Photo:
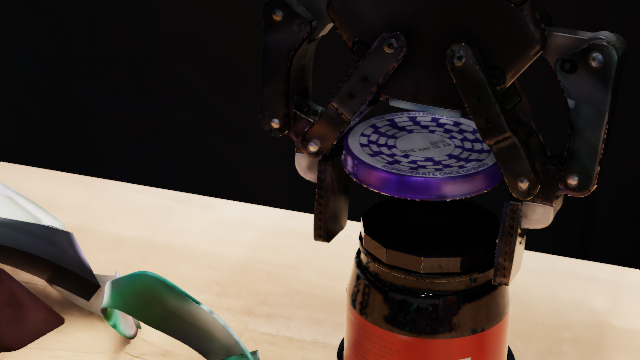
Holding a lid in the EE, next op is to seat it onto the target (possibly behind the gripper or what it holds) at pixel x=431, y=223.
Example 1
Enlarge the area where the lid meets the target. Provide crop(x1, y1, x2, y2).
crop(270, 20, 580, 330)
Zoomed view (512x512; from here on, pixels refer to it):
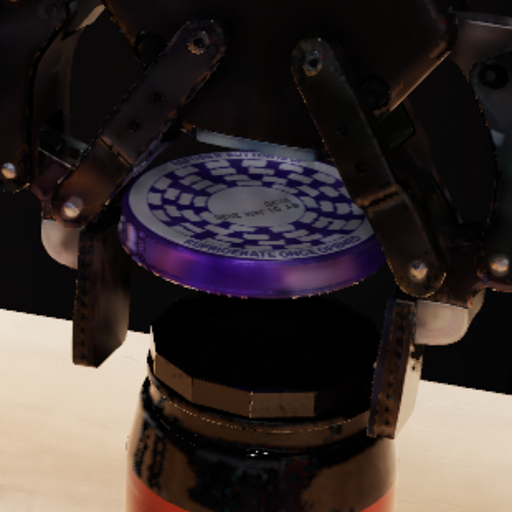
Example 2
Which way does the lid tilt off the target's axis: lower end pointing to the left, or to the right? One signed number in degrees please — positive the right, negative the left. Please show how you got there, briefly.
Lower end at [254, 235]
10 mm back along its center line: [256, 199]
If it were straight, that would be at [256, 198]
The difference has a component of 0.4 px to the right
At about 4.12 px/mm, that's 0.4 / 4.12 = 0.1 mm
Its back end leans asin(0.1 / 10) = 1° that way, so its lower end points to the left
=> -1
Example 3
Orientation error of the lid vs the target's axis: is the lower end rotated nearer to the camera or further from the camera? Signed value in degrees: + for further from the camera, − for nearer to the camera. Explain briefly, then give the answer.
If it were straight, the lid would be seen about 65° from end-on
It's seen about 64° from end-on
Its back end leans 65 - 64 = 1° nearer to the camera, so its lower end points further from the camera
=> 1
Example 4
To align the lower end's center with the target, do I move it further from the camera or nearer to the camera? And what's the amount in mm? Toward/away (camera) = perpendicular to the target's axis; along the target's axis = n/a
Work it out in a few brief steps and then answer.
Lower end at [254, 235], target at [266, 335]
Gap along the axis ≈ 29.4 mm
Pushed straight on, it lands at [248, 341]
Its miss has a component of 6.9 px nearer to the camera
Scale that way ≈ 1.84 px/mm
Offset = 6.9 / 1.84 = 3.8 mm
=> 3.8 mm further
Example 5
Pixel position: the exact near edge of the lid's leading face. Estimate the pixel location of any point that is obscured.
[249, 299]
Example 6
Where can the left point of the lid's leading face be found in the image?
[118, 227]
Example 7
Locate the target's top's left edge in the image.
[150, 328]
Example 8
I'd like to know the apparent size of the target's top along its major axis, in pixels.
233
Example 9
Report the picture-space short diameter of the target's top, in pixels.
108
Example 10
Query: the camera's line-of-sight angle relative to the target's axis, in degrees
62
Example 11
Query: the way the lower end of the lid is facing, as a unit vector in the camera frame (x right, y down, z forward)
[-0.01, 0.89, 0.45]
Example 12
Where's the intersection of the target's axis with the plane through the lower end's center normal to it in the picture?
[273, 230]
